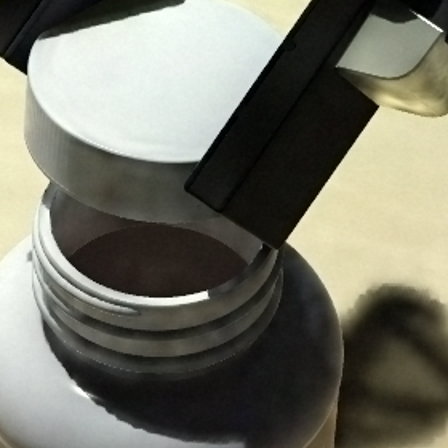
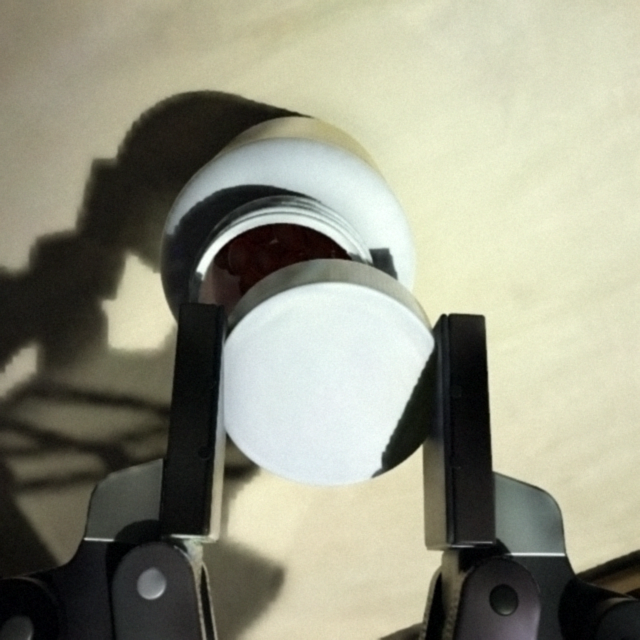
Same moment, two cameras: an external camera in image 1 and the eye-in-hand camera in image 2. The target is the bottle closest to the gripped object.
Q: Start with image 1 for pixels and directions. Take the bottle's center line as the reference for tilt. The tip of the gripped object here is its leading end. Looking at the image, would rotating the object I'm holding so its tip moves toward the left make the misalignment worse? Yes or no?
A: Yes
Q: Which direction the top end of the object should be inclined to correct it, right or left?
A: It should be inclined to the left.
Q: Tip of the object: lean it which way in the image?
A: Right
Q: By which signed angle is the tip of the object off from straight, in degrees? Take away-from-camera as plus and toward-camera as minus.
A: -4°
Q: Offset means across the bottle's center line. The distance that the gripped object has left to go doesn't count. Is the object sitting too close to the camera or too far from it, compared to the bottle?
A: Too far
